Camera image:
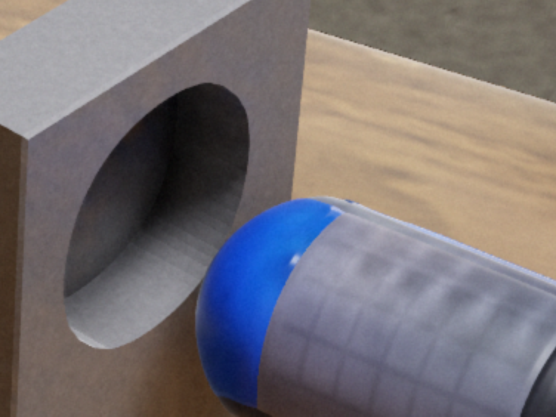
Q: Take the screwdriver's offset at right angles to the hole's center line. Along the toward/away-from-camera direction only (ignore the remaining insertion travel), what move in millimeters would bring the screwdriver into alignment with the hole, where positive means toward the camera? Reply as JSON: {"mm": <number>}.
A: {"mm": 17.0}
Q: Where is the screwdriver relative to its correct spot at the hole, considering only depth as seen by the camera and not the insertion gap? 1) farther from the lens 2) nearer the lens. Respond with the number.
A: 1
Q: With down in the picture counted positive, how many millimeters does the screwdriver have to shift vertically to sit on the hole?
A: -3.6 mm
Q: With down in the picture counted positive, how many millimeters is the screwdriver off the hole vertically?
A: 3.6 mm
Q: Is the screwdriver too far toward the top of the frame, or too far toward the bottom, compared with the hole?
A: Too far toward the bottom
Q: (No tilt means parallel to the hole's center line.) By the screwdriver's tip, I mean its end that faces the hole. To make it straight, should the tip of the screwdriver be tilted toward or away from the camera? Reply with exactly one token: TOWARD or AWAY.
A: AWAY
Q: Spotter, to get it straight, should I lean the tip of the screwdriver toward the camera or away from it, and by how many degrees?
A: Away from the camera, 2°
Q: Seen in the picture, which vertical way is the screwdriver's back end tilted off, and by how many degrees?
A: Up, 6°
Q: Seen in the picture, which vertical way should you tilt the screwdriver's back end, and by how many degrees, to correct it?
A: Down, 6°
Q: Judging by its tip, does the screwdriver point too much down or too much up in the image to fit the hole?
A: down
